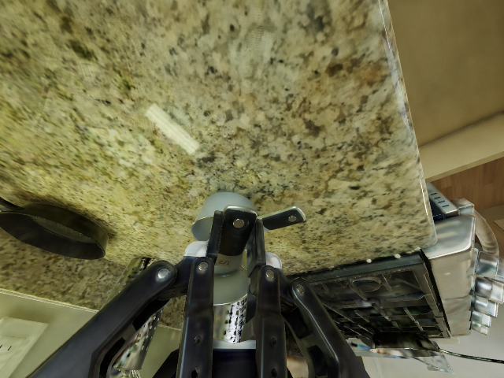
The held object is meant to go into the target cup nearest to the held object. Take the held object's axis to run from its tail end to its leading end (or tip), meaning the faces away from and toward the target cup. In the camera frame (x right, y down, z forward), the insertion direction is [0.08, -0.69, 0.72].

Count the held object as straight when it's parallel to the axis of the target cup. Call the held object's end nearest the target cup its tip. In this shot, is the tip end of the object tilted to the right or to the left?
It's tilted to the left.
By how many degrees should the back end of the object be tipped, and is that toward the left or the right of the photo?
6°, toward the left.
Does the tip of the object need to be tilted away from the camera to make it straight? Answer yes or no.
no
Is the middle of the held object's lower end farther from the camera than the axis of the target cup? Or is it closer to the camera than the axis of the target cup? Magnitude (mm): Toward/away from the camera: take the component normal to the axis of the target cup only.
Can't tell exactly from this view: probably between 4.0 mm closer and 7.0 mm farther. I'd look again from closer, or from another side.
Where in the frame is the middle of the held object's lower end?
[219, 258]
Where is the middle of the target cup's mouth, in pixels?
[224, 236]
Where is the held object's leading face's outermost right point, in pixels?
[246, 260]
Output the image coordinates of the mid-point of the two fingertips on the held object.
[236, 221]
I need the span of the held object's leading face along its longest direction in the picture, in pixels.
57 px
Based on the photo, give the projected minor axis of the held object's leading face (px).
37 px
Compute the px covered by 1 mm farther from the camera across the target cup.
0.4
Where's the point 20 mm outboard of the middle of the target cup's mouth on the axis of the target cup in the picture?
[220, 251]
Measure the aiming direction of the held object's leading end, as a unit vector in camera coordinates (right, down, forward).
[-0.08, -0.51, 0.86]
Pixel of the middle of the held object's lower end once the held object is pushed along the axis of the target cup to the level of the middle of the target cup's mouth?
[224, 237]
